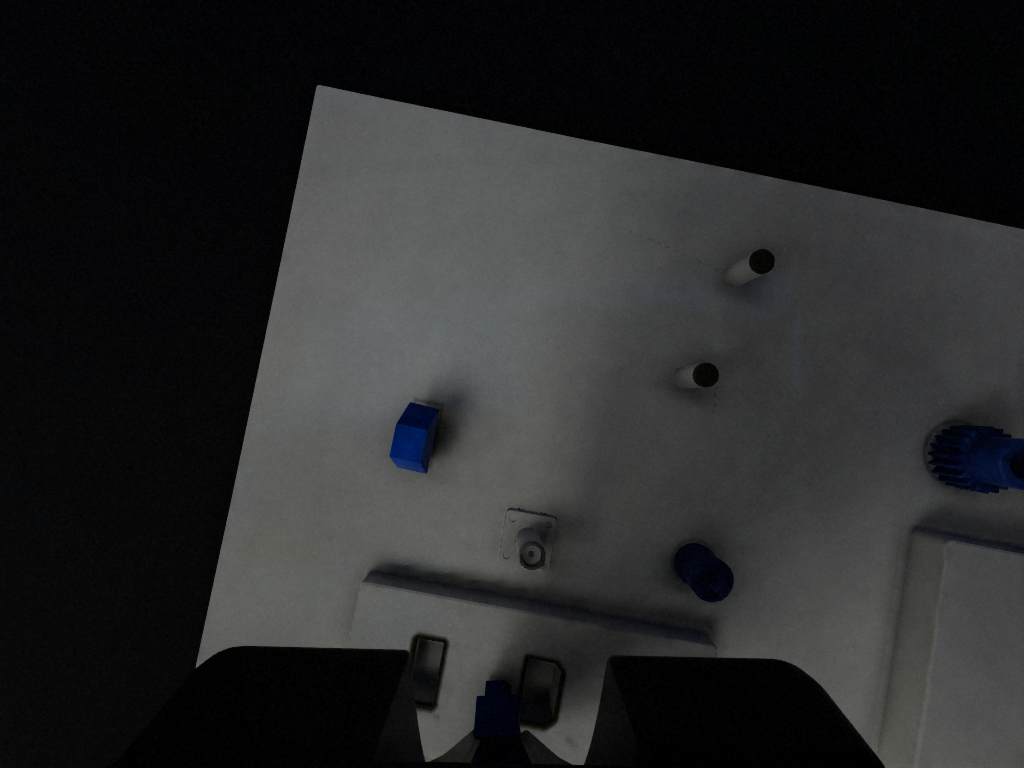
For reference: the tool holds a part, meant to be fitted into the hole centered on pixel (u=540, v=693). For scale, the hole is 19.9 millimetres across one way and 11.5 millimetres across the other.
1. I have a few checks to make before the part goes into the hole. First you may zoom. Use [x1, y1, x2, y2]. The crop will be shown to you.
[390, 558, 600, 768]
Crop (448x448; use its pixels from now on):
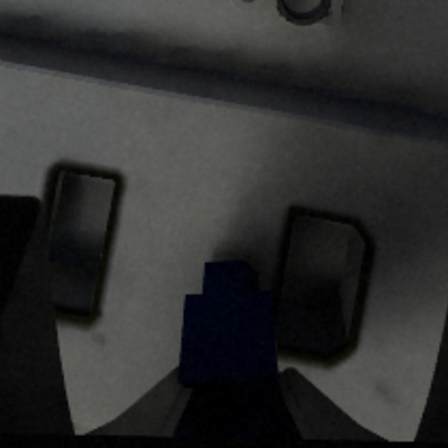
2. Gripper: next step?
Turn the part 14° clockwise, as seen from its back end. Shift the part 13.0 mm right and 2.0 mm towards the camera. Then slide it straight in.
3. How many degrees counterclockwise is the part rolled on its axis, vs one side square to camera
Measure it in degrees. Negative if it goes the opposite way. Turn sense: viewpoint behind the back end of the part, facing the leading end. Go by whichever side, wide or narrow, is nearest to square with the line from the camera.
4
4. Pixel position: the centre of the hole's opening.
(320, 288)
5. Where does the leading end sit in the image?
(234, 317)
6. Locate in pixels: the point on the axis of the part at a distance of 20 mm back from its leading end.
(232, 428)
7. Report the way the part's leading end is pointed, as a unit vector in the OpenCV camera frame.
[-0.02, 0.02, 1.00]
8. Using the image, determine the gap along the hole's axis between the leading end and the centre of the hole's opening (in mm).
1.8 mm
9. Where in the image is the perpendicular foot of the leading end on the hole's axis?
(321, 296)
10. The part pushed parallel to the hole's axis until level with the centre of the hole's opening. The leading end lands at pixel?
(234, 308)
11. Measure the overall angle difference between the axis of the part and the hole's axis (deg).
1°
